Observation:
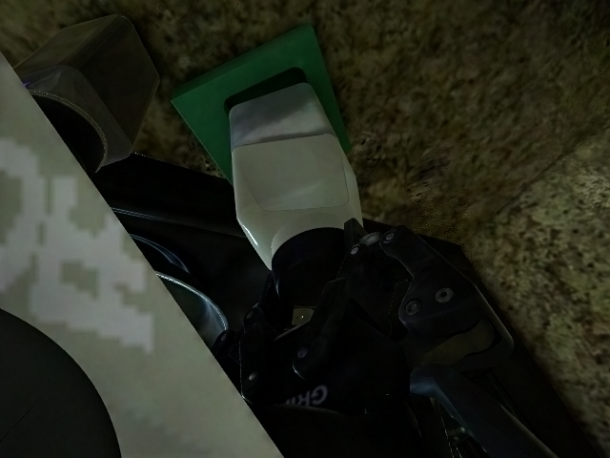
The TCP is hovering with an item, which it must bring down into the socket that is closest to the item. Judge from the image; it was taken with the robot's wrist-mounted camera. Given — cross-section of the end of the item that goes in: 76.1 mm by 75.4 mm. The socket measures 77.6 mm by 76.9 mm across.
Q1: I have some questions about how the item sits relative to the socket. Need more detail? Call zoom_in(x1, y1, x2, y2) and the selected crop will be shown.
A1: zoom_in(120, 10, 460, 350)
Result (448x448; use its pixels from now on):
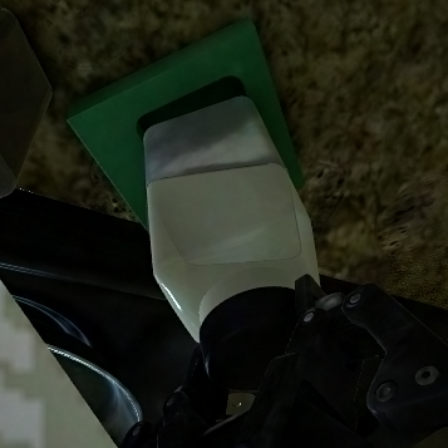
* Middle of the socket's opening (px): (207, 147)
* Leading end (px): (210, 158)
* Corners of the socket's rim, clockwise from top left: (128, 122), (238, 69), (275, 170), (182, 210)
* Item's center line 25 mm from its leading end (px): (216, 178)
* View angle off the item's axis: 32 deg
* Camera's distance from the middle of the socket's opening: 31.1 cm
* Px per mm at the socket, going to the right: 1.4
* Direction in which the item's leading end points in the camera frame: [-0.20, -0.73, 0.65]
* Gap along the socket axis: 7 mm
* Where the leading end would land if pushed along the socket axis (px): (209, 153)
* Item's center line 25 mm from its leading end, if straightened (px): (214, 176)
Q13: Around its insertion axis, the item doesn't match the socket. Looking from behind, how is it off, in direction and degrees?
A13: Clockwise by 7°
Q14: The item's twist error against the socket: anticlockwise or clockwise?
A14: The twist error is clockwise.
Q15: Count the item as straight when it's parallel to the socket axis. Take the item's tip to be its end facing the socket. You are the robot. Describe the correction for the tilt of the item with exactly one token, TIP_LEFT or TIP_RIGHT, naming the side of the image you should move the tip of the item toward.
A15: TIP_RIGHT
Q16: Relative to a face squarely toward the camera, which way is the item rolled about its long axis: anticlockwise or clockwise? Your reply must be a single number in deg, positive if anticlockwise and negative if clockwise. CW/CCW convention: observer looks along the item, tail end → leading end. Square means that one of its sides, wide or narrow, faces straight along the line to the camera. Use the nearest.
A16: 3
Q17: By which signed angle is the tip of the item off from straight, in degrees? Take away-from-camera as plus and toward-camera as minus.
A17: -3°
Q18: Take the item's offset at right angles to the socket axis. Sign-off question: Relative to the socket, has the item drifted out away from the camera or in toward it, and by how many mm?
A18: Out away from the camera, 5 mm
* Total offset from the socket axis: 5 mm
